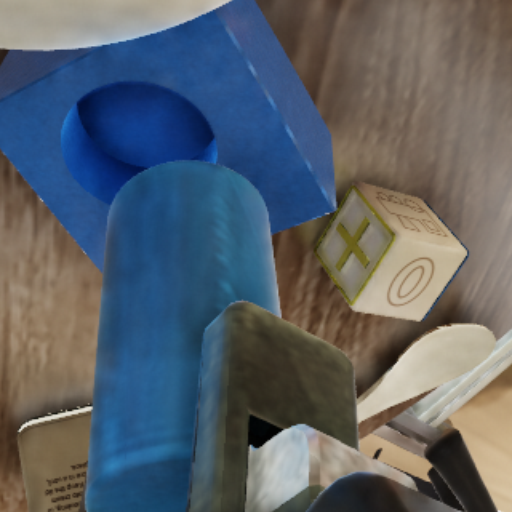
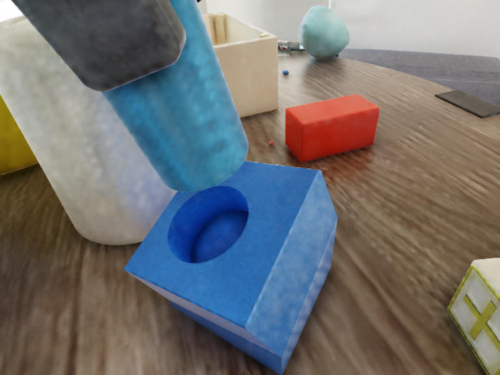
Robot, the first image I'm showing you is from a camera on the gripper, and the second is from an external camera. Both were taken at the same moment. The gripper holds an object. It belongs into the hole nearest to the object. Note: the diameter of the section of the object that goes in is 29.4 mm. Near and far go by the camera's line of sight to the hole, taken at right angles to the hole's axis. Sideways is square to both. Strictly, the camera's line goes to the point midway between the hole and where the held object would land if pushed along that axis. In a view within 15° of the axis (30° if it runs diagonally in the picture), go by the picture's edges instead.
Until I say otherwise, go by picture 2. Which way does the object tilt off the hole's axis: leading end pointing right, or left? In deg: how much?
6.2 degrees left
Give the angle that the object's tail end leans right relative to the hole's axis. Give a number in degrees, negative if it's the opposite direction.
6.2
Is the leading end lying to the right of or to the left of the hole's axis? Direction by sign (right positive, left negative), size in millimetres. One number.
12.6
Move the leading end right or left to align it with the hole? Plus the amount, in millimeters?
12.6 mm left
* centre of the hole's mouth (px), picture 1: [137, 149]
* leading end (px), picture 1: [188, 222]
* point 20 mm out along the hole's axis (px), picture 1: [122, 209]
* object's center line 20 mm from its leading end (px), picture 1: [189, 301]
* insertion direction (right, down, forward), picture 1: [0.12, -0.67, 0.73]
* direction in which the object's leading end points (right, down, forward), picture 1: [0.01, -0.69, 0.72]
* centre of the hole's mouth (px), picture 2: [206, 221]
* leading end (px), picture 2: [204, 157]
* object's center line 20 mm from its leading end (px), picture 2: [176, 104]
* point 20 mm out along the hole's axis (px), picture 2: [177, 187]
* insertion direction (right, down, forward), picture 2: [0.38, 0.61, 0.70]
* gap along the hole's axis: 23.0 mm
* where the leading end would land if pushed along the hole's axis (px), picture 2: [234, 200]
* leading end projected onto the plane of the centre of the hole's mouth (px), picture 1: [198, 152]
